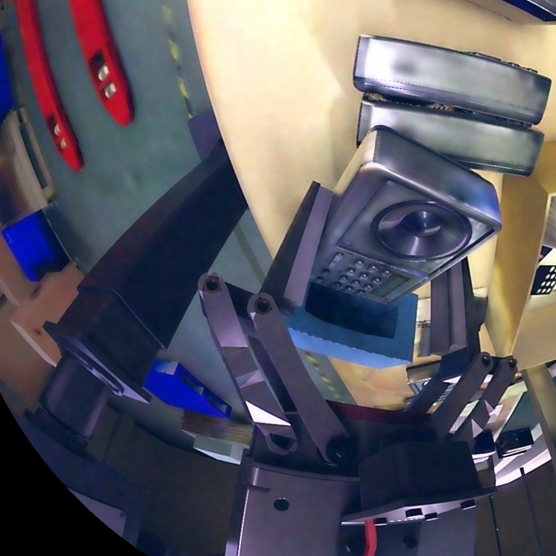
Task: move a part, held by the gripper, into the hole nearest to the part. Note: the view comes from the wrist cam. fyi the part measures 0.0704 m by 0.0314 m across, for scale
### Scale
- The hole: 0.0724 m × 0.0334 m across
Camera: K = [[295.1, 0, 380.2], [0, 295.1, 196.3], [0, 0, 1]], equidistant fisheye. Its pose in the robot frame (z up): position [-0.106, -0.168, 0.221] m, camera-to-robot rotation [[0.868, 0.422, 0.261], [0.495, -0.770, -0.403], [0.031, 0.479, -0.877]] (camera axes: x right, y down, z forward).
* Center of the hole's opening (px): (354, 308)
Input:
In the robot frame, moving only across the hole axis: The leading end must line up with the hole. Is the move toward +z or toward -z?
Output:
+z
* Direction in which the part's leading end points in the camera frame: [-0.45, 0.58, 0.68]
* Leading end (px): (346, 275)
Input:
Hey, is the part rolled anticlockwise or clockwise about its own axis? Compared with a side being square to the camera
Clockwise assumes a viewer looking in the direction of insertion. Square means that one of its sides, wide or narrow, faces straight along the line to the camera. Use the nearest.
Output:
Anticlockwise
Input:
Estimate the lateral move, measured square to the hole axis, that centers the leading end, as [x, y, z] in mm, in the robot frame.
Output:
[17.5, -4.6, 12.6]
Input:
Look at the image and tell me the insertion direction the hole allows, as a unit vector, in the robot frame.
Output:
[0.00, -0.94, -0.34]
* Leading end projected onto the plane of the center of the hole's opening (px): (336, 284)
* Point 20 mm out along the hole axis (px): (366, 301)
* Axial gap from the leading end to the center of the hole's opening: 19.4 mm
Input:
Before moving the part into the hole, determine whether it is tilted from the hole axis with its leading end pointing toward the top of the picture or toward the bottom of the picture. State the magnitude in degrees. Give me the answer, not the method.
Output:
1° down
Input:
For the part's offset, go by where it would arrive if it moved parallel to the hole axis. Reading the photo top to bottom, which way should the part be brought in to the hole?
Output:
Toward the bottom
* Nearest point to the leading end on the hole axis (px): (366, 301)
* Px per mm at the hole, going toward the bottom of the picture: 1.3
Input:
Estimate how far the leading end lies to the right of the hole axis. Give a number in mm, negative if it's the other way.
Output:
-15.2
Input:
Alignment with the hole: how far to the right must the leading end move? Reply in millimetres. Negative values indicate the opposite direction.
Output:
15.2
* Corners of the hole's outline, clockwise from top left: (314, 272), (399, 302), (394, 342), (302, 313)
